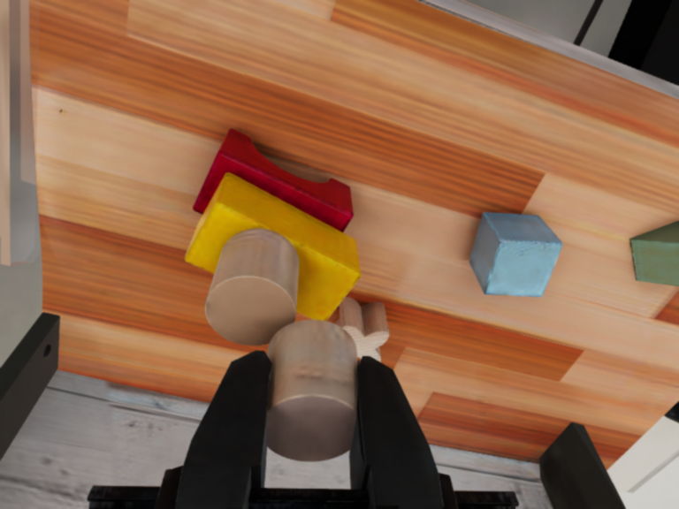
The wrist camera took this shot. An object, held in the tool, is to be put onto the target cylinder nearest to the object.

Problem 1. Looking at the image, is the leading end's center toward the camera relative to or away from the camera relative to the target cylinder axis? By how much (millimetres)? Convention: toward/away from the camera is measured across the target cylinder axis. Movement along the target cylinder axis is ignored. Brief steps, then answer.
Leading end at (312, 352), target cylinder at (250, 313)
Gap along the axis ≈ 3.1 mm
Pushed straight on, it lands at (312, 345)
Its miss has a component of 27.4 px away from the camera
Scale that way ≈ 2.34 px/mm
Offset = 27.4 / 2.34 = 11.7 mm
=> away, 11.7 mm

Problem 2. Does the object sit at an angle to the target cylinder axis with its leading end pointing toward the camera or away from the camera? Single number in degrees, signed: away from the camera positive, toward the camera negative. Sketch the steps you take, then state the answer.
If it were straight, the object would be seen about 44° from end-on
It's seen about 45° from end-on
Its back end leans 45 - 44 = 1° away from the camera, so its leading end points toward the camera
=> -1

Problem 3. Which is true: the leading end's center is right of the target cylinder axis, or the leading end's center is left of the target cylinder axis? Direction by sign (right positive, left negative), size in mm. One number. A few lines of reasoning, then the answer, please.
Leading end at (312, 352), target cylinder at (250, 313)
Gap along the axis ≈ 3.1 mm
Pushed straight on, it lands at (312, 345)
Its miss has a component of 64.6 px right
Scale that way ≈ 3.09 px/mm
Offset = 64.6 / 3.09 = 20.9 mm
=> 20.9

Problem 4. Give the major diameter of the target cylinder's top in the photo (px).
92 px

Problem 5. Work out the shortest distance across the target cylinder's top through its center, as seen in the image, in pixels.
70 px

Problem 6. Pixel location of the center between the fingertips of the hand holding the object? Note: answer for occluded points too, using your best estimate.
(311, 382)

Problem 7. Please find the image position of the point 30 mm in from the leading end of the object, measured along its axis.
(311, 429)

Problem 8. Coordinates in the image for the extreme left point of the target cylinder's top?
(204, 309)

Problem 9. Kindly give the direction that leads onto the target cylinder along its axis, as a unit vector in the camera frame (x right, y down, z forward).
[-0.04, -0.54, 0.84]

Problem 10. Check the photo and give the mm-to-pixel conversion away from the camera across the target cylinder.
2.5

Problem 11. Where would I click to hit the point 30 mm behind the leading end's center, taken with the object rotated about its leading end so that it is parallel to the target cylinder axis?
(311, 428)
